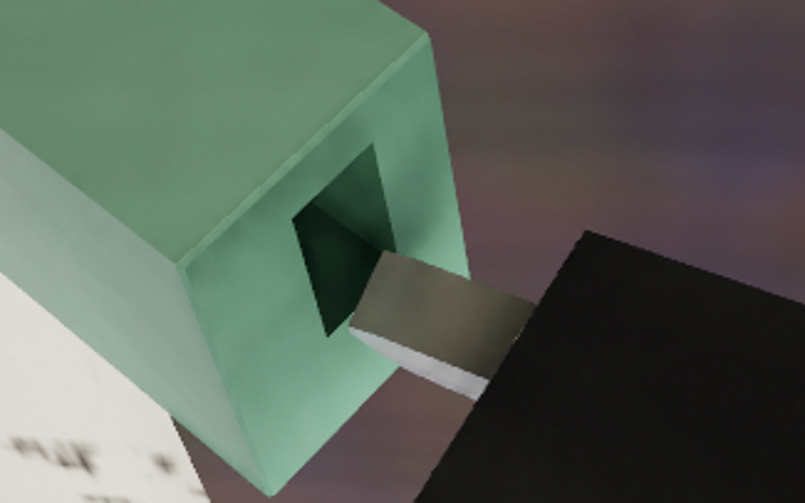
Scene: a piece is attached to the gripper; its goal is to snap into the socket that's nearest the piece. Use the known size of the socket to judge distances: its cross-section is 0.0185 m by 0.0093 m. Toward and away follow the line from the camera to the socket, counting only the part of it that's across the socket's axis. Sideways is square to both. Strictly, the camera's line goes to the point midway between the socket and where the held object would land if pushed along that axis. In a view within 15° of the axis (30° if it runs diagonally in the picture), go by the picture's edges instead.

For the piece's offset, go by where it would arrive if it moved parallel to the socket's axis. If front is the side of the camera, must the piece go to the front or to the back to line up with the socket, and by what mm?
To the front, 6.1 mm.
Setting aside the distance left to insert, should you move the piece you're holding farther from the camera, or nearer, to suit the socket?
Nearer
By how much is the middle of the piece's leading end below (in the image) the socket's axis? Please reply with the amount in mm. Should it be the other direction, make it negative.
2.6
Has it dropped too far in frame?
Yes
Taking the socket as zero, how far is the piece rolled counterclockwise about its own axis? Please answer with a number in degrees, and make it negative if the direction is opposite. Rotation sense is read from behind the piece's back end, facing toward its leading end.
18.5
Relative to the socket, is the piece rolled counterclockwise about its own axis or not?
Yes
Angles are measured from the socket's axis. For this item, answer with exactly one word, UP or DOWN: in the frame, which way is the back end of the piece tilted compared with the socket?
UP
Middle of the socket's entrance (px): (349, 243)
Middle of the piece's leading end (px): (381, 306)
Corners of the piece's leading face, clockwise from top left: (368, 244), (425, 293), (393, 364), (333, 320)
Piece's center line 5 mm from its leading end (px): (430, 325)
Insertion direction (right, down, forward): [-0.75, -0.47, 0.46]
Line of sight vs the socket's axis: 62.6°
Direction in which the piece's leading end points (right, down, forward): [-0.85, -0.26, 0.46]
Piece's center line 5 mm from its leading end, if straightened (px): (425, 338)
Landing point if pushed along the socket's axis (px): (357, 288)
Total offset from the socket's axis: 6.6 mm
